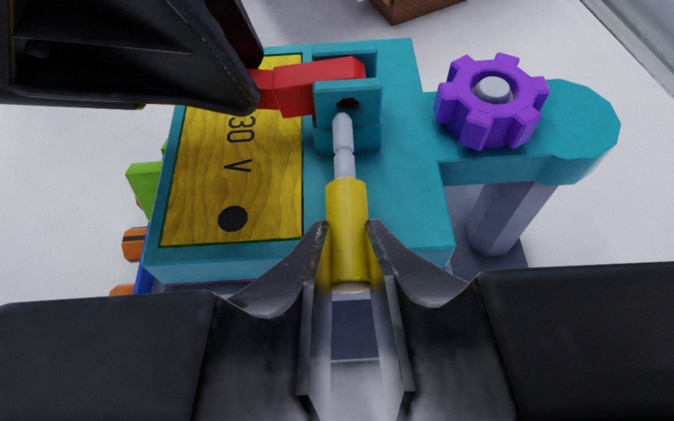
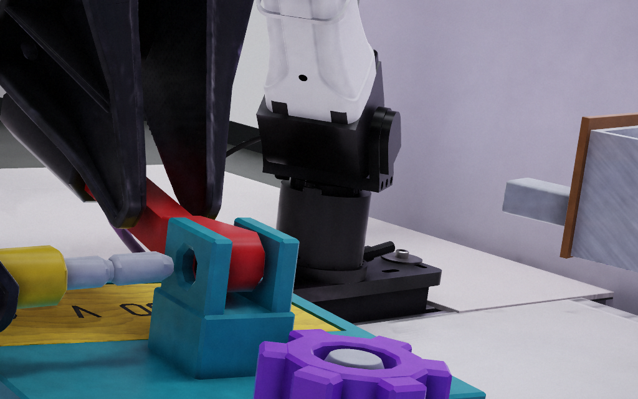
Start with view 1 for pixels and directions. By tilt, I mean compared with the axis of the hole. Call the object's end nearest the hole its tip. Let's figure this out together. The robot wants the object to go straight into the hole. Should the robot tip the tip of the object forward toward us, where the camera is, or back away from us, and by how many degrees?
Back away from us, 3 degrees.
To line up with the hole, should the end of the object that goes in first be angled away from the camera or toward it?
away
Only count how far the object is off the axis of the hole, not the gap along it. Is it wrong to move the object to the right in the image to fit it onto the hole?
No
